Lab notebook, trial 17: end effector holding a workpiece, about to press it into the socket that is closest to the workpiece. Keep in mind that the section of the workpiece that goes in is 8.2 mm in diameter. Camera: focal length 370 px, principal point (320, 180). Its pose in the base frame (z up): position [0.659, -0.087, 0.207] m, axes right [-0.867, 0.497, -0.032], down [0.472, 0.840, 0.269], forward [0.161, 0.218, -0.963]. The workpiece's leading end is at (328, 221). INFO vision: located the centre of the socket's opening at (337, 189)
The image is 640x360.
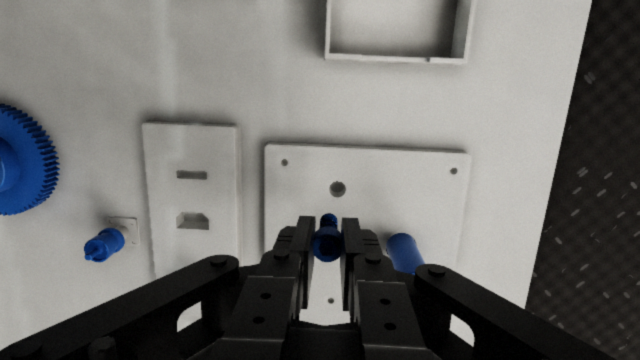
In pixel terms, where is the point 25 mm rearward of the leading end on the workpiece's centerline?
(327, 244)

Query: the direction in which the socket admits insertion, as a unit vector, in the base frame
[0.00, 0.00, -1.00]

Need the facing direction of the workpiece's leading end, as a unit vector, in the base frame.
[-0.02, -0.01, -1.00]

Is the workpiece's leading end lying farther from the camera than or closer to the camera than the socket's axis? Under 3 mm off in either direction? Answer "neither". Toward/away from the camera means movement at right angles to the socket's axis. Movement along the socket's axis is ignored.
farther

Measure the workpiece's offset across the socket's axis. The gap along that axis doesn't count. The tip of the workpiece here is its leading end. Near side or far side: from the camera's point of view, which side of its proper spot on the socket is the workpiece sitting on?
Far side

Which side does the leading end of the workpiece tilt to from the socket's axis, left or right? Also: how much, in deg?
right, 1 deg

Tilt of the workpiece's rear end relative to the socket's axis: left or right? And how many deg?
left, 1 deg

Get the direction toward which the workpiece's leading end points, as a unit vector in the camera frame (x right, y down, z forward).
[0.04, -0.29, 0.96]

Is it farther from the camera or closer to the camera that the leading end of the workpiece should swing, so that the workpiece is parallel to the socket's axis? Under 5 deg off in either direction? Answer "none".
none

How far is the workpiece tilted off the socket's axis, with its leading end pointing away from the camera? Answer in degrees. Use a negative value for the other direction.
-1

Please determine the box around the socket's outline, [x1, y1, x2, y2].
[329, 181, 345, 197]

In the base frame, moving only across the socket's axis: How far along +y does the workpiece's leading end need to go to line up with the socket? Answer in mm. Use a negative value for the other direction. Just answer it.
-4

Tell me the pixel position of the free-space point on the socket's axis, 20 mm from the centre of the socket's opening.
(337, 201)

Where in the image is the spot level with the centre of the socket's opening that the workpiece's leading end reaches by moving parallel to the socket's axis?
(329, 202)

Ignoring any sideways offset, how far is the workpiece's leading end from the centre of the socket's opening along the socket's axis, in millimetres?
27 mm

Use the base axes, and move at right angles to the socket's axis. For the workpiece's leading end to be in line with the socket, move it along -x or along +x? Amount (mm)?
-x, 8 mm

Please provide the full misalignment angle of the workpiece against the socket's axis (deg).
1 deg
